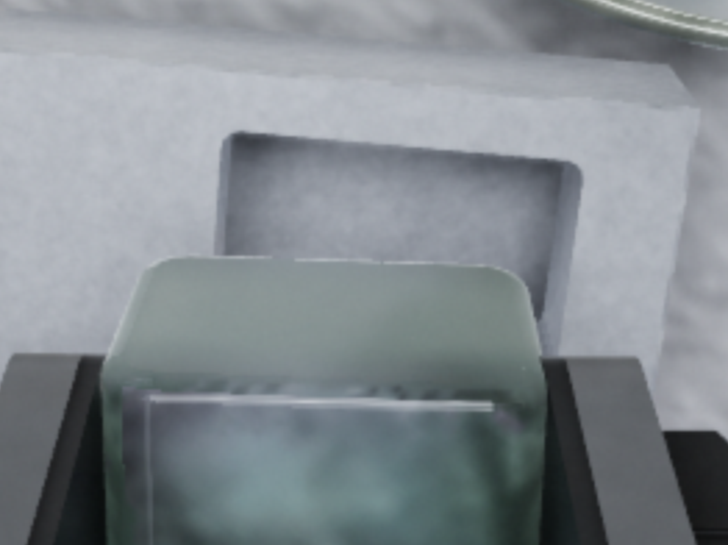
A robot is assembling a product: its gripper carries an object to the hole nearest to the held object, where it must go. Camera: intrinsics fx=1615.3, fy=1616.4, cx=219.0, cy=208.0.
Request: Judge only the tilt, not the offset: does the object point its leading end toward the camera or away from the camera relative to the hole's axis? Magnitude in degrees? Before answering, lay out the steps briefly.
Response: If it were straight, the object would be seen about 23° from end-on
It's seen about 24° from end-on
Its tail end leans 24 - 23 = 1° away from the camera, so its leading end points toward the camera
So: Toward, 1°
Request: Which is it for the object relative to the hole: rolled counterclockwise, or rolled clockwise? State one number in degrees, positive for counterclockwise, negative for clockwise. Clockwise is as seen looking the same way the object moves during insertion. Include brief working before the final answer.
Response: Across its leading end, its midline runs from (158, 351) to (507, 364)
Matched to the hole, that would run from (158, 340) to (506, 375)
So it's rolled about 4° counterclockwise
So: 4
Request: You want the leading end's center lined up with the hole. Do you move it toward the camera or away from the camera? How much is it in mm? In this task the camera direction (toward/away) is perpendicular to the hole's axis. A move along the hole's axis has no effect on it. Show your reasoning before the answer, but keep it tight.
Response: Leading end at (330, 358), hole at (390, 258)
Gap along the axis ≈ 34.8 mm
Pushed straight in, it lands at (341, 224)
Its miss has a component of 31.8 px toward the camera
Scale that way ≈ 9.16 px/mm
Offset = 31.8 / 9.16 = 3.5 mm
So: Away, 3.5 mm
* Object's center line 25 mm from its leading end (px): (318, 509)
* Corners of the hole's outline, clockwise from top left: (221, 129), (585, 162), (554, 382), (207, 348)
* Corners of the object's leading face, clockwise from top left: (156, 248), (513, 259), (501, 465), (160, 450)
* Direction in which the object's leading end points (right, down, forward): [0.10, -0.32, 0.94]
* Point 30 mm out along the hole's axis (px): (392, 375)
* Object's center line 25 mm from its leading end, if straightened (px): (319, 503)
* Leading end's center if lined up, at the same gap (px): (392, 399)
